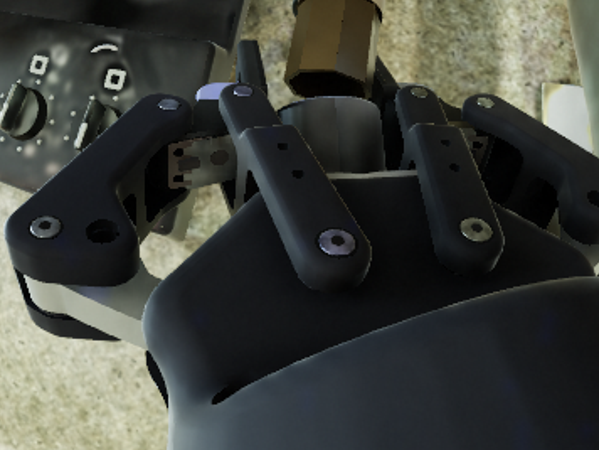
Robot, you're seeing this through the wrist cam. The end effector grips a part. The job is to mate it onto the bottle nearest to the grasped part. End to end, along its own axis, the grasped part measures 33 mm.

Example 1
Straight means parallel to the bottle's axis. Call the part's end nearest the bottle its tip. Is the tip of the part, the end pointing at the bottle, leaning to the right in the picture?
No
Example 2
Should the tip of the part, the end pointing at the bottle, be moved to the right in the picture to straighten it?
Yes
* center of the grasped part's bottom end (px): [324, 114]
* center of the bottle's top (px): [327, 89]
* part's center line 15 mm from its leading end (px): [328, 166]
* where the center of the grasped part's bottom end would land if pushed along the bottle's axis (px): [329, 89]
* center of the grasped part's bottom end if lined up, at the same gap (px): [322, 114]
